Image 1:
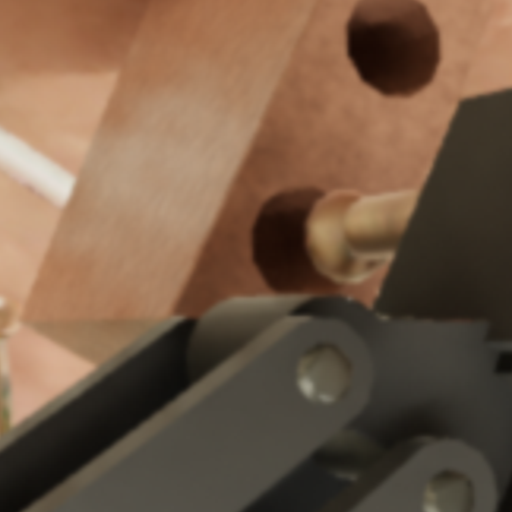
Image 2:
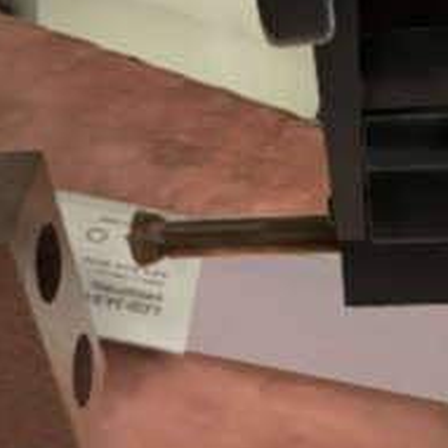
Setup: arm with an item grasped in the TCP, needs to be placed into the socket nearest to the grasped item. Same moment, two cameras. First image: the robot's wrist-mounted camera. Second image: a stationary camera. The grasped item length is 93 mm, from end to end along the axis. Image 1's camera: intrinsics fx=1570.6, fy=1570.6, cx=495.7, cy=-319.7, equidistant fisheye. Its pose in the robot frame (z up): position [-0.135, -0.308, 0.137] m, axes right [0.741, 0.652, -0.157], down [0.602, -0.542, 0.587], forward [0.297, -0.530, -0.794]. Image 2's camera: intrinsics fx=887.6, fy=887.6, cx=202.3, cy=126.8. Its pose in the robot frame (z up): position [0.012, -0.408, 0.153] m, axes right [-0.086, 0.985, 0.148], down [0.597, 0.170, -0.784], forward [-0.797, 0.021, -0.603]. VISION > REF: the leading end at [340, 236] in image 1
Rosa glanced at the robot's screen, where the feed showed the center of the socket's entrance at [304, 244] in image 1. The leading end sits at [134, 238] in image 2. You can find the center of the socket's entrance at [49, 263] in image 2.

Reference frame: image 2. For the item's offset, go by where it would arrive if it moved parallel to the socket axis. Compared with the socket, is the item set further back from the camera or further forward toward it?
Further back
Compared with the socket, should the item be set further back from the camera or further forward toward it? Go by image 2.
Further forward
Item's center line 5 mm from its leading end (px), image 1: [370, 233]
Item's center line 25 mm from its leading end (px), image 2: [313, 231]
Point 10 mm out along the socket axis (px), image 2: [118, 261]
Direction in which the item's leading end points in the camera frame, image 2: [-0.99, 0.06, 0.16]
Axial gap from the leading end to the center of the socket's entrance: 12.1 mm
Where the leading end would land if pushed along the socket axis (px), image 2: [50, 241]
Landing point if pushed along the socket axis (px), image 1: [275, 246]
